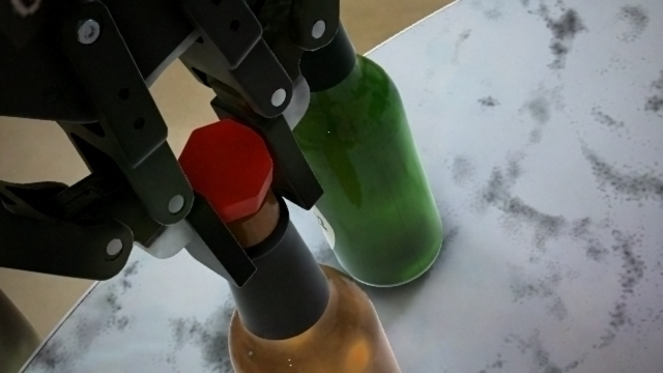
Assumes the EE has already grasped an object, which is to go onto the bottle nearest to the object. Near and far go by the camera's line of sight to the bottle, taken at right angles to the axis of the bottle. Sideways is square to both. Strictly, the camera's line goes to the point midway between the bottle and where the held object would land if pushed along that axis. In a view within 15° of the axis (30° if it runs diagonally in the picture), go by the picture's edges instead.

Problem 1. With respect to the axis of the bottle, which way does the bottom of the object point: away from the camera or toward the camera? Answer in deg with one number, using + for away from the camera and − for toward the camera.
25

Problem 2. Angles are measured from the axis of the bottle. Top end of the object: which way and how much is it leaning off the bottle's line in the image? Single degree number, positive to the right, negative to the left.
8°

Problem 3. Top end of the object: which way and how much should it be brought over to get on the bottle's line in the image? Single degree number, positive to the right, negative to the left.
-8°

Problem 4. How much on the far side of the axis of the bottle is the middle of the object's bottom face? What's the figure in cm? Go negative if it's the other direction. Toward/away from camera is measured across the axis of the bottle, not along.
-0.04

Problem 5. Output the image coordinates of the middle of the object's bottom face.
(224, 178)

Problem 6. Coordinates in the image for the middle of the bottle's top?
(232, 195)

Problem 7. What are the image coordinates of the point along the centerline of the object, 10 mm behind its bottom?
(224, 166)

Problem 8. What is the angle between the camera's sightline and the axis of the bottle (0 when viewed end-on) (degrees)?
40

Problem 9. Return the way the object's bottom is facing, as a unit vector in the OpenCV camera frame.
[-0.09, 0.30, 0.95]

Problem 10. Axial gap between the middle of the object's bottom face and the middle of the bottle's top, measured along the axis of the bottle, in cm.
0.82 cm

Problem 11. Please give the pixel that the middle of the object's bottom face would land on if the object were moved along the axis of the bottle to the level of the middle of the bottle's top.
(234, 196)

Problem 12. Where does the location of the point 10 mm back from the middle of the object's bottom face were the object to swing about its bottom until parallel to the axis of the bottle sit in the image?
(211, 156)

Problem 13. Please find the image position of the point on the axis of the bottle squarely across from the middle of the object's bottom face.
(223, 177)
